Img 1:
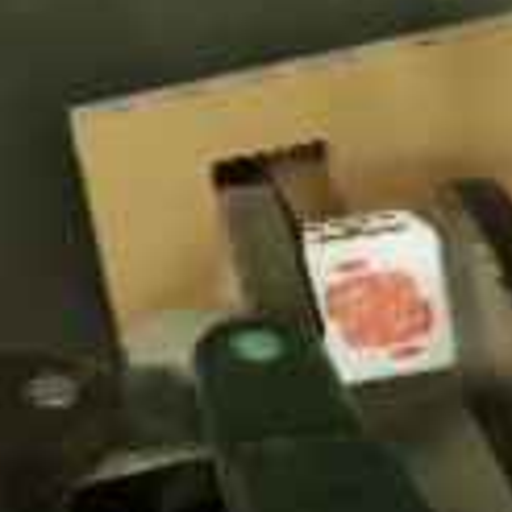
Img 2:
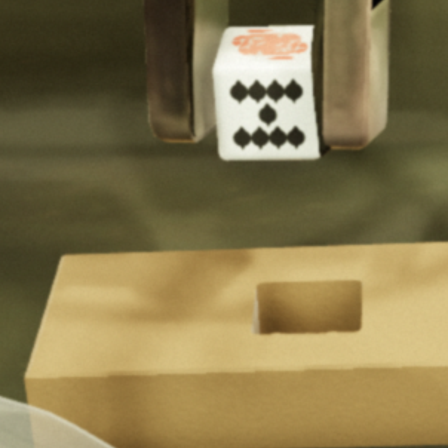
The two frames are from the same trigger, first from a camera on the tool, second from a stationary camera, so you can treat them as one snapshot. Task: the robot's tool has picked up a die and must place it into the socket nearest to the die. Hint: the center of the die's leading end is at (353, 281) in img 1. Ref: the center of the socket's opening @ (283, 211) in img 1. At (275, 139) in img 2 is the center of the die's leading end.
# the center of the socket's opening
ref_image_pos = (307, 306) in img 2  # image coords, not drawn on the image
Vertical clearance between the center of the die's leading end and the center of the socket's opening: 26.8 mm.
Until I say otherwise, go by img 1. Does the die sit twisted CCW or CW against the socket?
It sits twisted 3° CW.

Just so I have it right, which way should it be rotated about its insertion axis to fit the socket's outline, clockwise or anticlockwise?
Anticlockwise

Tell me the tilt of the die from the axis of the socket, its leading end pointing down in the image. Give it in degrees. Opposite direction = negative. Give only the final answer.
1

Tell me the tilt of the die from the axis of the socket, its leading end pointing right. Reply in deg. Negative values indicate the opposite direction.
0

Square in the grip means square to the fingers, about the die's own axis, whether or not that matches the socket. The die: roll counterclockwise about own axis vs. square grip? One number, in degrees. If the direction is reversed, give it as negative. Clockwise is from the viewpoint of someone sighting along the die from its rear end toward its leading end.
8

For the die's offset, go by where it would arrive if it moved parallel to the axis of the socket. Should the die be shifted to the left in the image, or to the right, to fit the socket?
It should be shifted to the left.

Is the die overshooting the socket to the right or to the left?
right

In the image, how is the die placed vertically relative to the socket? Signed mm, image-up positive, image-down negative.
-4.0 mm
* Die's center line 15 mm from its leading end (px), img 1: (379, 308)
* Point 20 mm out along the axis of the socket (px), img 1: (307, 238)
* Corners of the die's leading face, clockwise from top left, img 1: (278, 228), (407, 205), (428, 334), (299, 356)
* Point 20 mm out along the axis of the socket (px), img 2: (300, 192)
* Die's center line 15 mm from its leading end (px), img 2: (268, 49)
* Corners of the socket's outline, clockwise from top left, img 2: (256, 282), (362, 279), (361, 332), (250, 335)
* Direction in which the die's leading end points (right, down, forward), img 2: [0.06, 0.85, 0.53]
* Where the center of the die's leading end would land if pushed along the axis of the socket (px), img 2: (285, 293)
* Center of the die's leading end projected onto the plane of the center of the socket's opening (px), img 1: (316, 238)

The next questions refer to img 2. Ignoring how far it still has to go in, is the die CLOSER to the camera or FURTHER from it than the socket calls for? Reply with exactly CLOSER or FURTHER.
FURTHER

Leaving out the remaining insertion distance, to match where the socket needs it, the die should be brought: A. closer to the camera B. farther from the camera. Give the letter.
A

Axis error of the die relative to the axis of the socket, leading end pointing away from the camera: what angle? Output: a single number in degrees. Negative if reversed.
1
